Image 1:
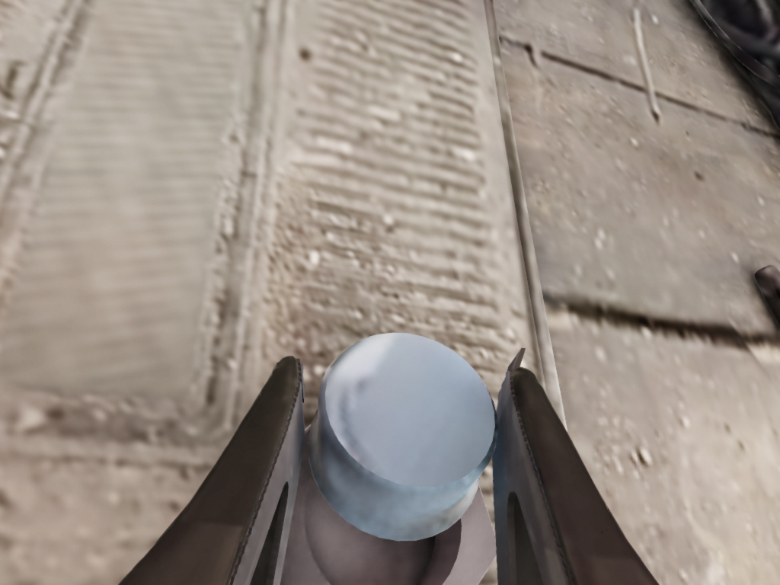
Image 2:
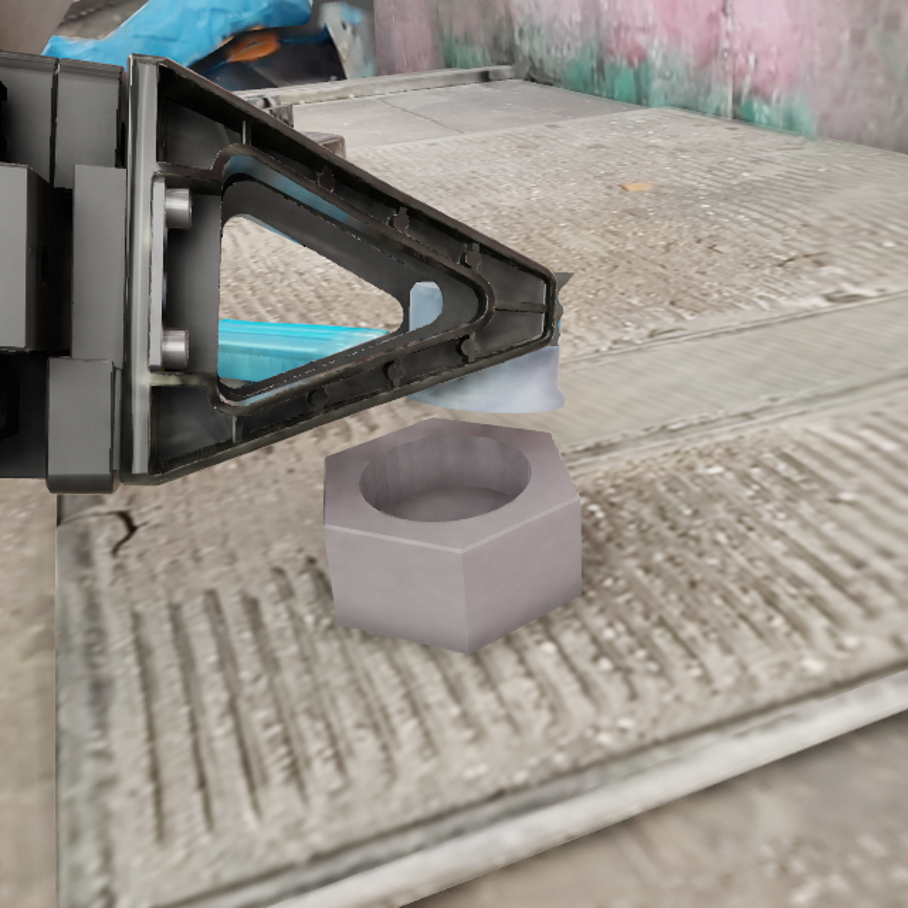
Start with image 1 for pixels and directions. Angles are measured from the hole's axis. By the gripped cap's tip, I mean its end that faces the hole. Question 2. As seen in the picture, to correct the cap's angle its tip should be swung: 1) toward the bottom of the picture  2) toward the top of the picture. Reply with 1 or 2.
2
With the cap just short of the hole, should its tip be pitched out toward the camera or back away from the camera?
Out toward the camera
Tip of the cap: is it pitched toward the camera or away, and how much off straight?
Away, 6.1°
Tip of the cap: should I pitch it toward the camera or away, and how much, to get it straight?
Toward, 6.1°
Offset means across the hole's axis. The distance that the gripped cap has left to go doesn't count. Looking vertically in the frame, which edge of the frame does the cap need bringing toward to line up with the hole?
The bottom edge
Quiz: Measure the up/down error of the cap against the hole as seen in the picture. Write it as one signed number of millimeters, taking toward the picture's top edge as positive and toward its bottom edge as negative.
+11 mm
